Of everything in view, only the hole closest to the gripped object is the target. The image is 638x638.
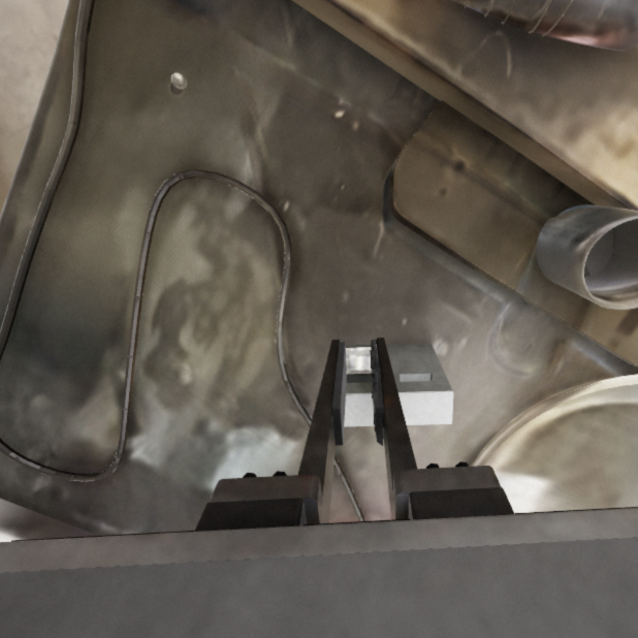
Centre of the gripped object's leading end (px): [359, 373]
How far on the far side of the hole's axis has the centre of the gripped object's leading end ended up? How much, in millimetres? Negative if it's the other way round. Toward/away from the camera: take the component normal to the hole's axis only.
-6.3
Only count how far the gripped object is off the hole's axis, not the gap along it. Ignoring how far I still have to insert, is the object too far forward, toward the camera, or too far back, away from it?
It's too far forward.
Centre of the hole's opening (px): [360, 378]
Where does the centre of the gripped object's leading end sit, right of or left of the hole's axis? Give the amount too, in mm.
Left, 0.6 mm
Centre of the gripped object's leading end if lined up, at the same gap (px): [360, 366]
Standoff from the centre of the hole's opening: 7.3 mm
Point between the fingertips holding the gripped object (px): [358, 356]
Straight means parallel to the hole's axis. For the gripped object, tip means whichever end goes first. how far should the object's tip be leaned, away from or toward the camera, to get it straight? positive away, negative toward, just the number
+20°
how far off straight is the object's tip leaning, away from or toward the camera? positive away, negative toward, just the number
-20°
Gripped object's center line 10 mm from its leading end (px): [358, 353]
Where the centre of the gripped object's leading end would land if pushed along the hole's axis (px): [359, 385]
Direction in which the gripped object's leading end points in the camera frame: [0.04, 0.99, -0.11]
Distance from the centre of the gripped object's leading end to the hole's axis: 6.3 mm
